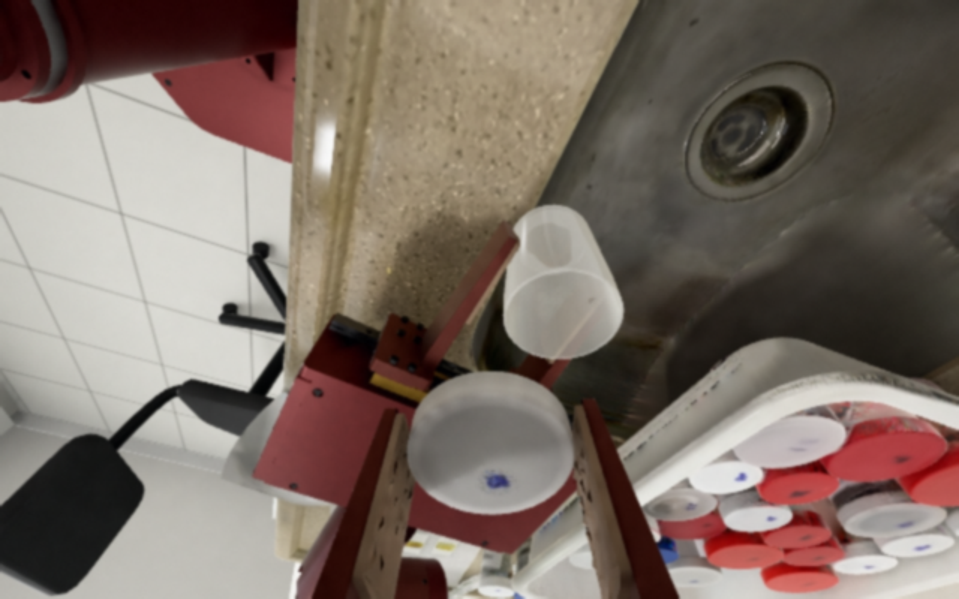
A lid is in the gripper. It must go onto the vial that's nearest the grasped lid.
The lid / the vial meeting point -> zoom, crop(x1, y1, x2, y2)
crop(270, 190, 670, 590)
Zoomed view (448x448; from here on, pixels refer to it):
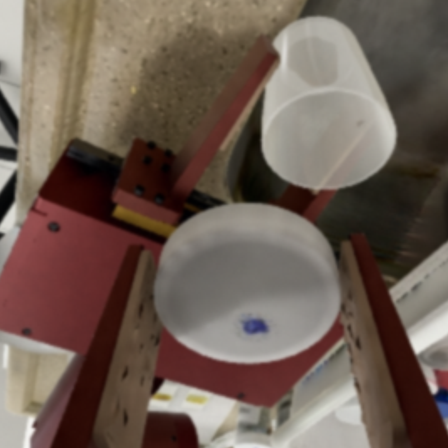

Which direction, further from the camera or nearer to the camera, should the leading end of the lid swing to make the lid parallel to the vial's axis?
Nearer

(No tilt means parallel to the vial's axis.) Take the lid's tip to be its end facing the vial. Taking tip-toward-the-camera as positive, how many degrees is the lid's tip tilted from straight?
-12 degrees

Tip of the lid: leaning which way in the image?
Left

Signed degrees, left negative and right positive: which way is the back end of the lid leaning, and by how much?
+4°

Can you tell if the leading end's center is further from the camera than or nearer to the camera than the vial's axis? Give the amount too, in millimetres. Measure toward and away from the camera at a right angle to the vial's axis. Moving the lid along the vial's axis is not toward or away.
Further, 8.6 mm

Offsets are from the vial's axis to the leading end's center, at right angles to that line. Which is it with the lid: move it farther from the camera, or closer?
Move it closer to the camera, 8.6 mm.

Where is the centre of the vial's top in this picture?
(327, 144)

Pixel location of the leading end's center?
(247, 273)

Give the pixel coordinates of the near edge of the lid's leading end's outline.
(237, 201)

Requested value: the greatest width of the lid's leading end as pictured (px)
177 px

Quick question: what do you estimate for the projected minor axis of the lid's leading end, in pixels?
131 px

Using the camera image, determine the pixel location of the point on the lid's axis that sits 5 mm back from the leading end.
(247, 289)

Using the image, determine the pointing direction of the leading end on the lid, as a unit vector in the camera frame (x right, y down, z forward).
[0.02, -0.43, 0.90]

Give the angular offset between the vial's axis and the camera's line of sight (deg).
41°

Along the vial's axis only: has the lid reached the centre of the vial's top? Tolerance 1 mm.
No

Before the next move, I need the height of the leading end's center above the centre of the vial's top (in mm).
37.7 mm

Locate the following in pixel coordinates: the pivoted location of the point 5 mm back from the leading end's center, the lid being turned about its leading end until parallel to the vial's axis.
(246, 292)

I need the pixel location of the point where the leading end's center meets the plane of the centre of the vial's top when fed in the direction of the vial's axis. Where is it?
(253, 167)

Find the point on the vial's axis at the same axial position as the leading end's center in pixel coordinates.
(344, 252)
